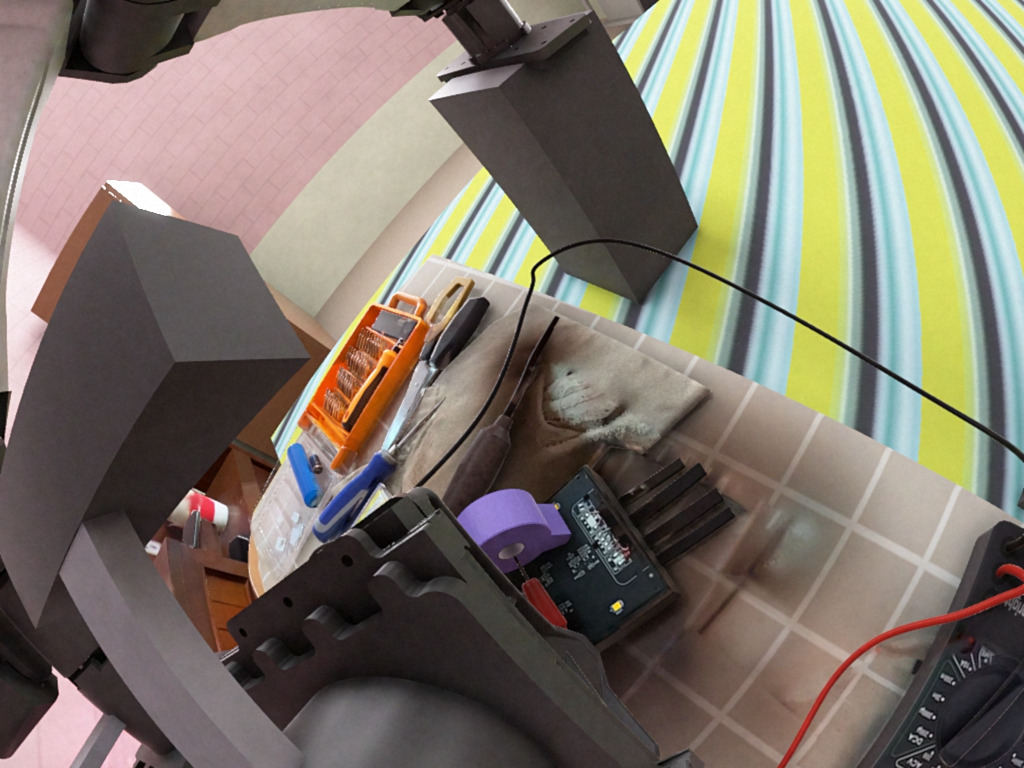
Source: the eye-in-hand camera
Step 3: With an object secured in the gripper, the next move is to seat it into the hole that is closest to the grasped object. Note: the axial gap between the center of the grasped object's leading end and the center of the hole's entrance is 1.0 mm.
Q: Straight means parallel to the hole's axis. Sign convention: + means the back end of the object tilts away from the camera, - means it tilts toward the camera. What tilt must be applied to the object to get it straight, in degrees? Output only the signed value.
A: -16

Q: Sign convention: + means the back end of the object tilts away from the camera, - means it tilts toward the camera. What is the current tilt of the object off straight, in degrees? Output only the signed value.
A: +16

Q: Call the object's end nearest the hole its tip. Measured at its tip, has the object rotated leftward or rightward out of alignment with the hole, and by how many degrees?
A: Leftward, 3°

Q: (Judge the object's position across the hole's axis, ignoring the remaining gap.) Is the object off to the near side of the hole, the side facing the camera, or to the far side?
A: far

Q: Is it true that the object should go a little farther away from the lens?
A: No

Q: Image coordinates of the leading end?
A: (513, 554)

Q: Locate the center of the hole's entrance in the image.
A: (511, 551)

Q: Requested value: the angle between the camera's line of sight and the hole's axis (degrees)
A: 63°

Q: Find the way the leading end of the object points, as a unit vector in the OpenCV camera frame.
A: [-0.47, -0.74, 0.48]

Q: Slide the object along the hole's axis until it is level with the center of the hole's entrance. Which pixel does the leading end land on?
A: (512, 552)

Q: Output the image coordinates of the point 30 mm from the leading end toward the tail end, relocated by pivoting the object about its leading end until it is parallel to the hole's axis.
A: (543, 615)

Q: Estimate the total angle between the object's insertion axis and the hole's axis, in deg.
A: 16°
